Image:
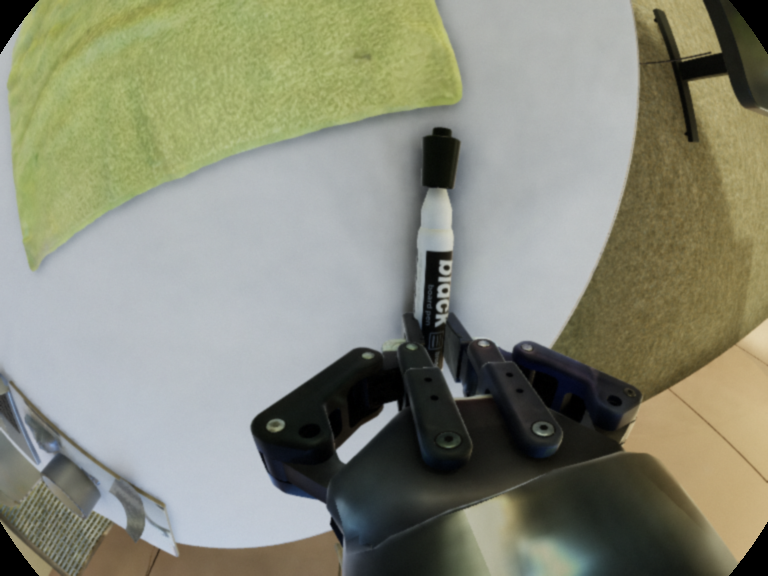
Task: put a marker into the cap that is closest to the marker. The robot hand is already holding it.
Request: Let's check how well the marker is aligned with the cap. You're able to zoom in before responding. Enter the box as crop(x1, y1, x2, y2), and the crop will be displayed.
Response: crop(370, 170, 490, 290)
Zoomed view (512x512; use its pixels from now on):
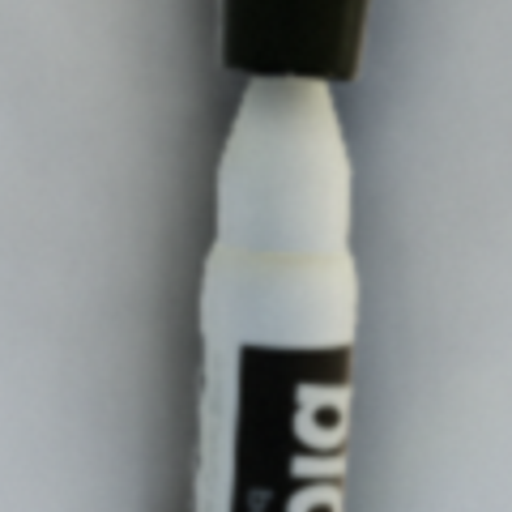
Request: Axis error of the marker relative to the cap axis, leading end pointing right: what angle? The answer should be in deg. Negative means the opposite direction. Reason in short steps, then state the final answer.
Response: Leading end at (288, 78)
30 mm back along its center line: (276, 346)
If it were straight, that would be at (261, 345)
The difference has a component of 15.1 px right
At about 8.88 px/mm, that's 15.1 / 8.88 = 1.7 mm
Its tail end leans asin(1.7 / 30) = 3° that way, so its leading end points left
So: -3
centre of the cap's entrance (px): (288, 71)
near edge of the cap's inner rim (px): (288, 68)
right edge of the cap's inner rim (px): (355, 78)
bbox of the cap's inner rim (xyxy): [221, 63, 354, 78]
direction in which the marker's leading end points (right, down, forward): [0.02, -0.95, -0.30]
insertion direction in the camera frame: [0.08, -0.95, -0.30]
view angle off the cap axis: 88°
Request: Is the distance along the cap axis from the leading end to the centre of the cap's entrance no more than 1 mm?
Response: yes
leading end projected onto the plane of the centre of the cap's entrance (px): (289, 71)
